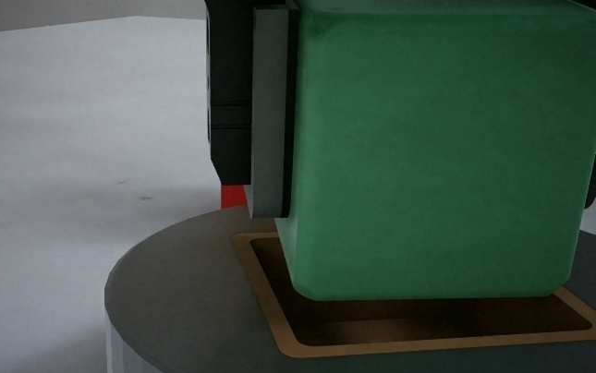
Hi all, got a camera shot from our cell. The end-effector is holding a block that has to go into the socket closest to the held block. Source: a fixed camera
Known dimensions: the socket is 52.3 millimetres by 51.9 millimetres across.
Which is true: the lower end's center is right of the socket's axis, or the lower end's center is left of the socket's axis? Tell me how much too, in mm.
Left, 0.9 mm

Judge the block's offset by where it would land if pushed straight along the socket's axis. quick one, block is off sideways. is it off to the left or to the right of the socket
to the left

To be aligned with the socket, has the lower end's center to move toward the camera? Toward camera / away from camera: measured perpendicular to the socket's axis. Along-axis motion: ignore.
Yes

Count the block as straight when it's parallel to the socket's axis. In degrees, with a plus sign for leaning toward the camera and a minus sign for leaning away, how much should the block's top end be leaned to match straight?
-6°

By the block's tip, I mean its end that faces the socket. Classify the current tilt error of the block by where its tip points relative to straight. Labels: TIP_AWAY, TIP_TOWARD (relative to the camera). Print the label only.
TIP_AWAY

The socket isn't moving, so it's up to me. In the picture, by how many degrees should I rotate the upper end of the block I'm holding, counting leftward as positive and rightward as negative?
2°

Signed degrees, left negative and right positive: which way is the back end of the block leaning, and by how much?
+2°

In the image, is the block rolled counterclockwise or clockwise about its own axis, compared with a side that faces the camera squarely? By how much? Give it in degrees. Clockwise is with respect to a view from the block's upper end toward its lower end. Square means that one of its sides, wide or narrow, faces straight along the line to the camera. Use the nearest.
Counterclockwise, 17 deg

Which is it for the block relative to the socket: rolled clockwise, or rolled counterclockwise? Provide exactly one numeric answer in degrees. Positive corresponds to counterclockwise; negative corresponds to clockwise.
-4

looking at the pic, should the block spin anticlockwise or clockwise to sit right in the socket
anticlockwise

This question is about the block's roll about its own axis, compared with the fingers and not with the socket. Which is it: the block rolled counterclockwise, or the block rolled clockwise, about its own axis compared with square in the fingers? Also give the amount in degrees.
0 deg
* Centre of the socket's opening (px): [401, 278]
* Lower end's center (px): [399, 242]
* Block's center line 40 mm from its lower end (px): [422, 37]
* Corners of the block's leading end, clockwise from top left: [266, 196], [476, 194], [568, 300], [296, 306]
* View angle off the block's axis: 65 deg
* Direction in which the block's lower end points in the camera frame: [-0.02, 0.91, 0.41]
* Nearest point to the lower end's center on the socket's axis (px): [403, 248]
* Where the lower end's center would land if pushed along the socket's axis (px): [396, 271]
